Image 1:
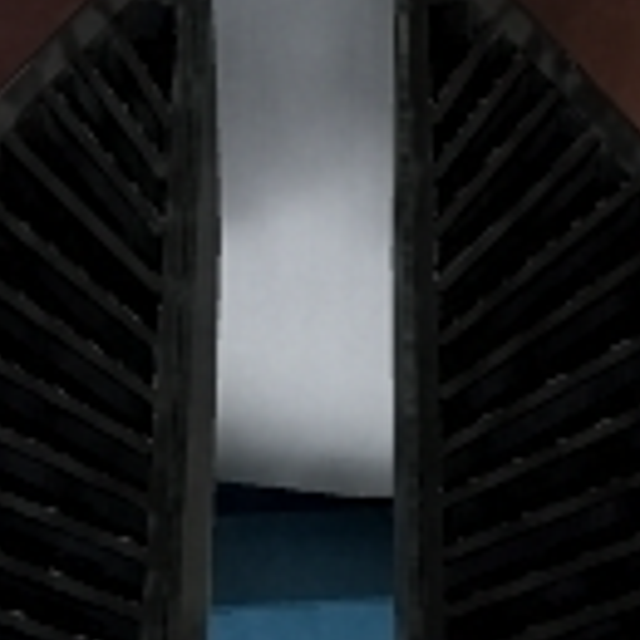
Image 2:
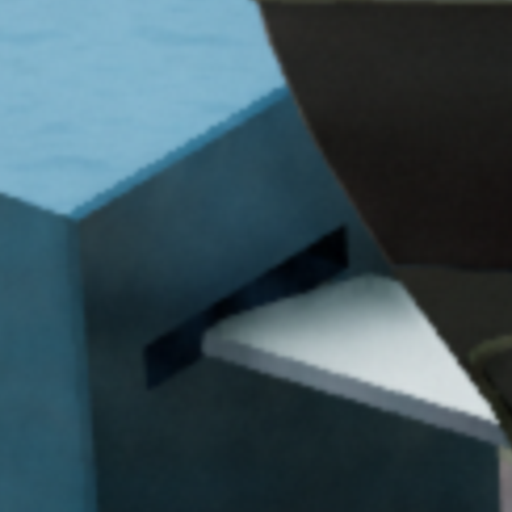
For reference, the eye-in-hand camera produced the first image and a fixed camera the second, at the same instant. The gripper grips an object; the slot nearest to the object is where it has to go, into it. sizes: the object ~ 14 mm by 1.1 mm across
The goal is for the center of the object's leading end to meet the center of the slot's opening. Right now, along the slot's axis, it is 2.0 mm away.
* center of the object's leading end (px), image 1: (306, 486)
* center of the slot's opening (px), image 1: (304, 499)
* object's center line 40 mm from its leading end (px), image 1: (305, 78)
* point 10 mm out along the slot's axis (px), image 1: (313, 412)
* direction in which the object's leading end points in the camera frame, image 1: [-0.01, 0.66, 0.75]
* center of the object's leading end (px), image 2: (277, 309)
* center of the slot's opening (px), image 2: (247, 306)
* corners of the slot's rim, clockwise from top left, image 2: (143, 347), (345, 222), (348, 267), (146, 392)
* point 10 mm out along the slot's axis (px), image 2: (405, 363)
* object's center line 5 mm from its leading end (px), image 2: (361, 335)
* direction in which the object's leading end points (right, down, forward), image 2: [-0.83, -0.26, 0.50]
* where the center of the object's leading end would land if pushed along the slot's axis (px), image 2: (246, 298)
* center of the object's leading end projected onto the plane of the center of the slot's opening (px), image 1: (305, 503)
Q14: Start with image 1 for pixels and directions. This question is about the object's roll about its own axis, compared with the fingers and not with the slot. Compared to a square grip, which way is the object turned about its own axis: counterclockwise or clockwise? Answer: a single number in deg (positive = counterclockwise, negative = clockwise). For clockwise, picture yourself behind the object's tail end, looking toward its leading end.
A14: -6
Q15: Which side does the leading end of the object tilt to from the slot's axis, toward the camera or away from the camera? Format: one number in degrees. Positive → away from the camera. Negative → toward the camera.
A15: 1
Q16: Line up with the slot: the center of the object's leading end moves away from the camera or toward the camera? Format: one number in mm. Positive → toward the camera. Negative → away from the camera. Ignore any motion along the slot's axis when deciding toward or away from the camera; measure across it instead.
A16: 0
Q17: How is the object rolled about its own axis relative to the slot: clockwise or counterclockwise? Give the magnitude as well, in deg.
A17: clockwise, 13 degrees
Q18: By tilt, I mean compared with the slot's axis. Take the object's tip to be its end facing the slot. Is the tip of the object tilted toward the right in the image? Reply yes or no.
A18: yes
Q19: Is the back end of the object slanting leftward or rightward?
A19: It slants leftward.
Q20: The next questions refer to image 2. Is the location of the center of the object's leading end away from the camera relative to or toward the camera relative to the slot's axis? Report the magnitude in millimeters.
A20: 0 mm
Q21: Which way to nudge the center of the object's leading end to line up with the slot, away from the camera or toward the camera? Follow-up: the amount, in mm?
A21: 0 mm
